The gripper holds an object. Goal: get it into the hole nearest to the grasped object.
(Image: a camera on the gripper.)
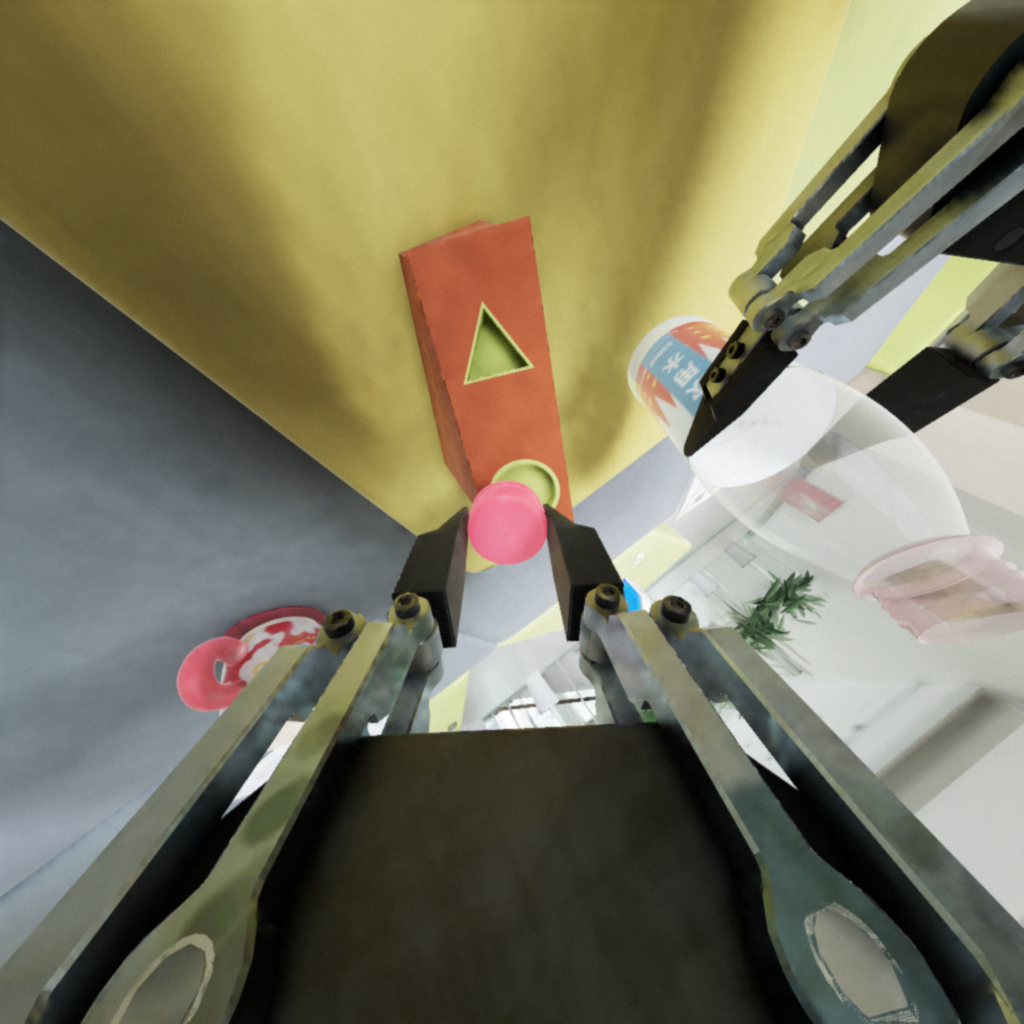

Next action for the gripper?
Shift the object 9.7 mm right and 7.0 mm farther from the camera. Then guide it straight in.
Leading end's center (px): (507, 513)
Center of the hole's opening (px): (524, 493)
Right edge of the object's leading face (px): (542, 510)
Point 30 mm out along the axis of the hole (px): (528, 518)
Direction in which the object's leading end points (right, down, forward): [-0.04, -0.44, 0.90]
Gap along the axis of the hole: 36.9 mm
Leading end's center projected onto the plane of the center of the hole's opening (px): (506, 483)
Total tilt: 1°
